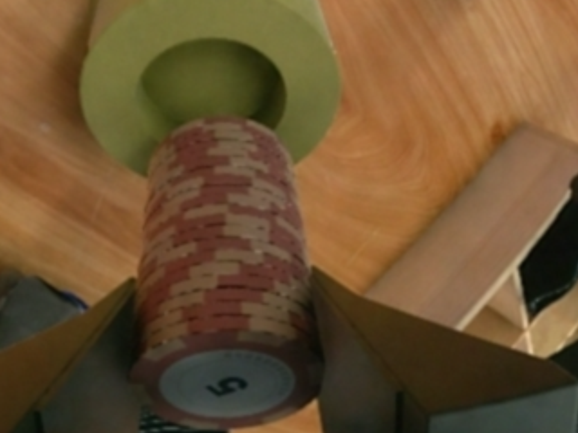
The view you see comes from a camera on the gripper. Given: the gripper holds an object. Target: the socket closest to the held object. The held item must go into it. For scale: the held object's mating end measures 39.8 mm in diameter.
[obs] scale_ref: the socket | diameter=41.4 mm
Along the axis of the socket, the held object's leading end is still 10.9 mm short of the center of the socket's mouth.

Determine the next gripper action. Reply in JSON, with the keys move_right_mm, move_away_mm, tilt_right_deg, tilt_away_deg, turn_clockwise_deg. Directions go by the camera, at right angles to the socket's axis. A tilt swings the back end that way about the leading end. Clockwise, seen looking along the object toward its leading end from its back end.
{"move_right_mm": -2.1, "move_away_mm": -16.8, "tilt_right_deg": 0, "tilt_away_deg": 6, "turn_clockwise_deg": 0}
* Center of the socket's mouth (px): (211, 102)
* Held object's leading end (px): (221, 174)
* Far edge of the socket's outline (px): (213, 157)
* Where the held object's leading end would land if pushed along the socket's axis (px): (220, 147)
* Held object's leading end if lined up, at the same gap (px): (211, 129)
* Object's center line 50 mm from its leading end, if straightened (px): (226, 335)
